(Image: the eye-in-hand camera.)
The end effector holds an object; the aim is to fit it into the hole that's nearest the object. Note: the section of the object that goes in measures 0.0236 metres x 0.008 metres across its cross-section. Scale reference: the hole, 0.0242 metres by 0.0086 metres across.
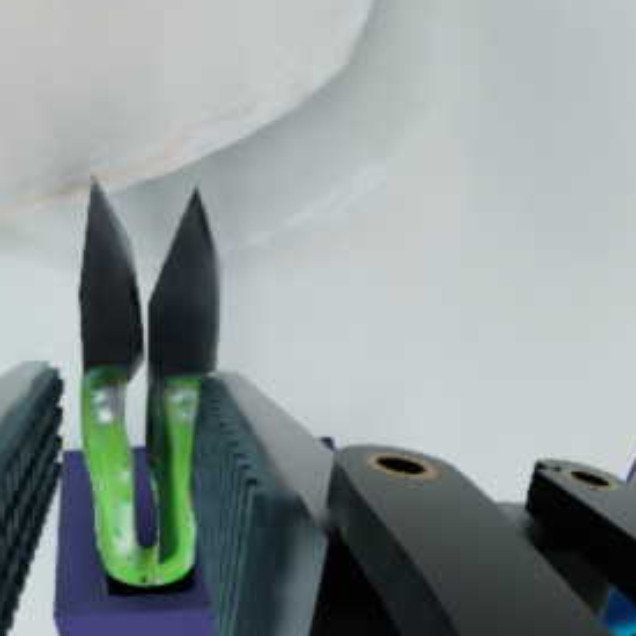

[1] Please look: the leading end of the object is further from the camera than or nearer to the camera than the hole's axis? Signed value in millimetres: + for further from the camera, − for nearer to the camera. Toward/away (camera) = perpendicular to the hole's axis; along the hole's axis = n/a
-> 0.0
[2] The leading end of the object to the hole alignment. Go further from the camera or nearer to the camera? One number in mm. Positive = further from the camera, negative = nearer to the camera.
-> 0.0
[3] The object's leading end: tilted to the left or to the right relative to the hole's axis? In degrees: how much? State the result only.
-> 0 degrees
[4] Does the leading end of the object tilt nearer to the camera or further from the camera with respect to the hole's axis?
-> further
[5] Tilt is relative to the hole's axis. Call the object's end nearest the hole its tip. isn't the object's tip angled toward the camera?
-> no
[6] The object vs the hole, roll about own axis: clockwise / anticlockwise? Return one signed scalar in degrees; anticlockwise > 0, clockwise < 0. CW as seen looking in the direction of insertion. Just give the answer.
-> -2
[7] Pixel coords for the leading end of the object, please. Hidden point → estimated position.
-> (149, 574)
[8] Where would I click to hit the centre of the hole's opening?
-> (149, 581)
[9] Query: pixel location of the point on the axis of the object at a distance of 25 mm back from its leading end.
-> (147, 519)
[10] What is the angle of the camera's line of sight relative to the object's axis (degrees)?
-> 30
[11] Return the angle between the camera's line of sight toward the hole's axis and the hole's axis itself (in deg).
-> 33
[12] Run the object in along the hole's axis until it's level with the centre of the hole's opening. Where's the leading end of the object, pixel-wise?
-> (149, 581)
